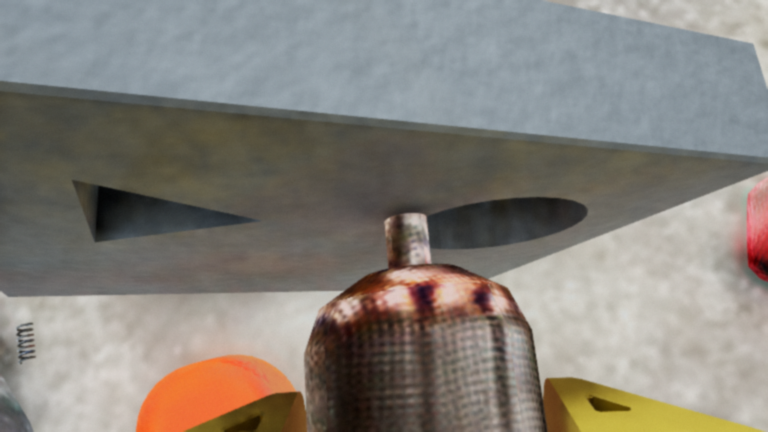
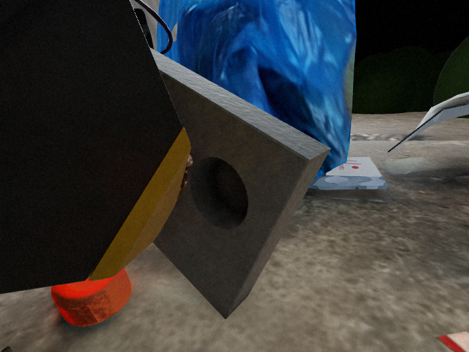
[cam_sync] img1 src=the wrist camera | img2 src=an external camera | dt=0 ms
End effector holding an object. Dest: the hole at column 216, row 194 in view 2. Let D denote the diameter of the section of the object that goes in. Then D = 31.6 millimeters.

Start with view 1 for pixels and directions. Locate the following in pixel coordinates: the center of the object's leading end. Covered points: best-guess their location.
[405, 219]
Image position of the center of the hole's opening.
[492, 227]
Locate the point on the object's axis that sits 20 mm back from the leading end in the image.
[416, 343]
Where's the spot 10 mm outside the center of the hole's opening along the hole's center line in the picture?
[500, 280]
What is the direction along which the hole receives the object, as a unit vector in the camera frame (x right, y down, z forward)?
[-0.08, -0.95, 0.29]
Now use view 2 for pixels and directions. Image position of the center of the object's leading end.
[187, 160]
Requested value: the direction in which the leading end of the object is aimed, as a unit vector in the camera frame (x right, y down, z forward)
[0.62, -0.27, 0.73]
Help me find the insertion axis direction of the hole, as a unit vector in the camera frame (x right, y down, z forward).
[0.62, -0.27, 0.74]
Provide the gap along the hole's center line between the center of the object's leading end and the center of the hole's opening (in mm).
0.8
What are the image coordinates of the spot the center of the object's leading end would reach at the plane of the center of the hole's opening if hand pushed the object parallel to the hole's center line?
[188, 159]
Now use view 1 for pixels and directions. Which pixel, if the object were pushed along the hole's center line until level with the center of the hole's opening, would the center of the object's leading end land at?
[405, 214]
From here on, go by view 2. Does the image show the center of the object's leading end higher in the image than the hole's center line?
yes
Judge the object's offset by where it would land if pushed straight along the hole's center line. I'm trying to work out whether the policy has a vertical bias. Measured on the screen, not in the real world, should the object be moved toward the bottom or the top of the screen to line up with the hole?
Bottom
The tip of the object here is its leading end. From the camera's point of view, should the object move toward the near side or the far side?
Toward the near side.
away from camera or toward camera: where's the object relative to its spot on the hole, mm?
away from camera, 9.2 mm
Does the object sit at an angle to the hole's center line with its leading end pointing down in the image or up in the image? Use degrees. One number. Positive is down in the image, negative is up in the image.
0
